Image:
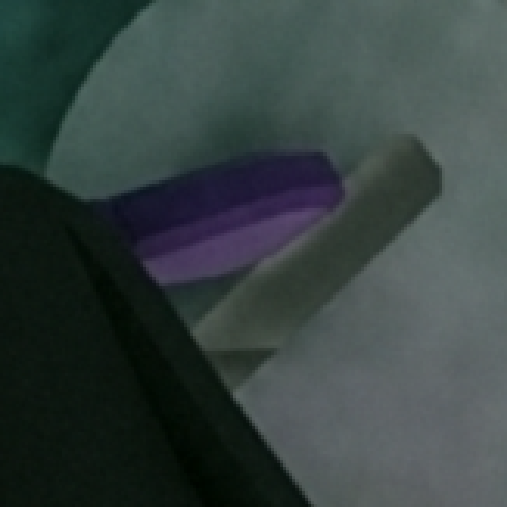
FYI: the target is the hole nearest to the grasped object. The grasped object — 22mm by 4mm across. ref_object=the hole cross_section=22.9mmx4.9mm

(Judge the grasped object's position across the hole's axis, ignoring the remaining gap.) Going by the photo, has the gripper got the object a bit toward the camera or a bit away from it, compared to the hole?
A bit away from the camera, 4 mm.

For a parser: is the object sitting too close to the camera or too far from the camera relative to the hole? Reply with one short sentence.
It is too far from the camera.

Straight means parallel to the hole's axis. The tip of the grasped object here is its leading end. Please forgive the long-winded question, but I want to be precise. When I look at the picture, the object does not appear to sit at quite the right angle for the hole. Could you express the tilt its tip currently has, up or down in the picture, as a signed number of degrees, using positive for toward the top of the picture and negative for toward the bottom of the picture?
+6°

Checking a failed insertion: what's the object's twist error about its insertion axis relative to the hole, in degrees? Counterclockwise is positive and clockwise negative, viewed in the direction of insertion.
-8°

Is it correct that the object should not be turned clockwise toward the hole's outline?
Yes

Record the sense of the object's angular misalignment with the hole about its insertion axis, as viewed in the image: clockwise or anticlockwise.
clockwise
